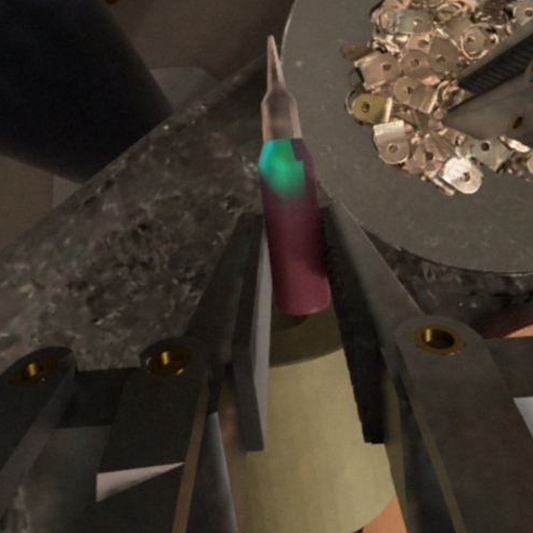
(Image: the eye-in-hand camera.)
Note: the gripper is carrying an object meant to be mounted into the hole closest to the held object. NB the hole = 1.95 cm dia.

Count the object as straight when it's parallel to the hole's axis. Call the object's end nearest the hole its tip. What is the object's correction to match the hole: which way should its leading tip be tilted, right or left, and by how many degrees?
Right, 3 degrees
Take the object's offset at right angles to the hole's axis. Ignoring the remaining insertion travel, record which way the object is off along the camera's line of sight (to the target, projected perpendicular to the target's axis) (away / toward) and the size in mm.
Toward, 23 mm
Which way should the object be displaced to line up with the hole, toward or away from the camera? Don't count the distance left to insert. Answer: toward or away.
away
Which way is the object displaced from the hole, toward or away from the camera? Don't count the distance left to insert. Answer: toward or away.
toward
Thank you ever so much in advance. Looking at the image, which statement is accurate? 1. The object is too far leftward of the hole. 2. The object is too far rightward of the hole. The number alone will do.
2
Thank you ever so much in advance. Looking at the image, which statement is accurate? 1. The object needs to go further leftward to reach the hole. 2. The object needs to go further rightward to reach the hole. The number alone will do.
1
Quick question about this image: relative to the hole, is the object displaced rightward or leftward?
It's displaced rightward.
